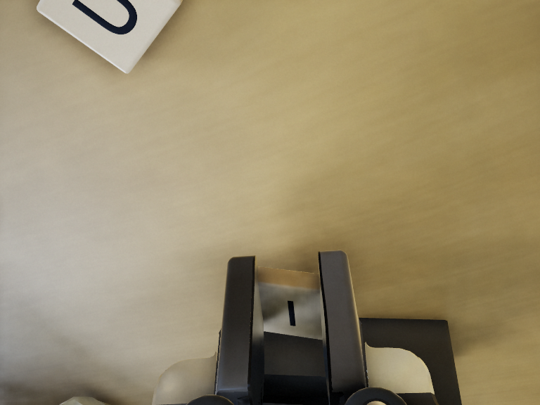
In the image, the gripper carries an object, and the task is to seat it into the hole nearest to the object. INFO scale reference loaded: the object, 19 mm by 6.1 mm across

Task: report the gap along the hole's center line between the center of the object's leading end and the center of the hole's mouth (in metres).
0.013
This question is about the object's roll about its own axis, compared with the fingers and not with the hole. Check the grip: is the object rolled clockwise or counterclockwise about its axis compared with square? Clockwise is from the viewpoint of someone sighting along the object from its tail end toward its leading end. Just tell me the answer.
clockwise
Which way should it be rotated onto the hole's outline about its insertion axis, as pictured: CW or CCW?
CCW
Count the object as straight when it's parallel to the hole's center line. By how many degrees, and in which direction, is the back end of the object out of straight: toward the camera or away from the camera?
3°, away from the camera
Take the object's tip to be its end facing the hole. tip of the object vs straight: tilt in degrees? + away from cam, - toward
-3°
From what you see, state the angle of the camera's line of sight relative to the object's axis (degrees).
37
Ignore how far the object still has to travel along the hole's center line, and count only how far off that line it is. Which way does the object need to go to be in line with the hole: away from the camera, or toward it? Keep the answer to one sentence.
It needs to go toward the camera.
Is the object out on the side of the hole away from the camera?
Yes
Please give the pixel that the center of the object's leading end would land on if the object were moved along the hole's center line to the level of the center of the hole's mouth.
[299, 353]
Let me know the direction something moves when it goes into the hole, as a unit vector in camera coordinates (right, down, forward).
[0.09, 0.74, 0.67]
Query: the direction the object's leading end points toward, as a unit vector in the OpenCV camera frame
[0.09, 0.77, 0.63]
